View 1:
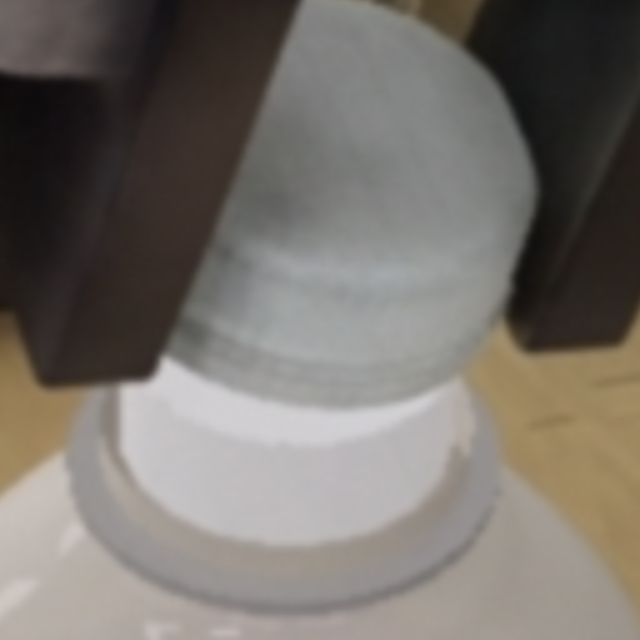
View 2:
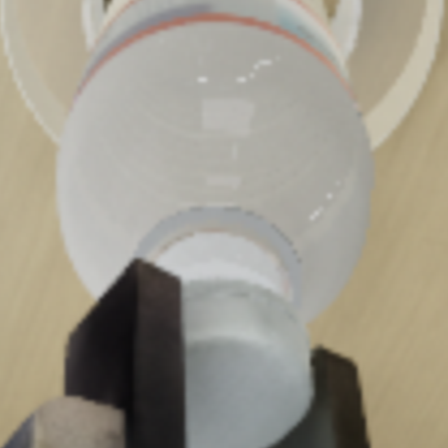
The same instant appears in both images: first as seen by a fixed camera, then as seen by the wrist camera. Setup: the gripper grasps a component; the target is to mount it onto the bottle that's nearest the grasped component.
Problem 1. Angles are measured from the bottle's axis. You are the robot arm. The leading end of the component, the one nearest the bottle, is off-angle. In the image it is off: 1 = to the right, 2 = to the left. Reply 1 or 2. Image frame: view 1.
2
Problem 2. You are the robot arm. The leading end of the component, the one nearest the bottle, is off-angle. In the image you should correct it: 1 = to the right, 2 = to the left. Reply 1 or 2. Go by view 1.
1
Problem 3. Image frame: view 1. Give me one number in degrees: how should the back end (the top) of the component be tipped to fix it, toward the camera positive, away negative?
-5.1°
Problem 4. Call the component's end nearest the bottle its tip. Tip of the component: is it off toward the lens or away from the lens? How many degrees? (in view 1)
Away from the lens, 5.1°
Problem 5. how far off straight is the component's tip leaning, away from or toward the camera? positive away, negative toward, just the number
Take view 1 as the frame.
+5.1°
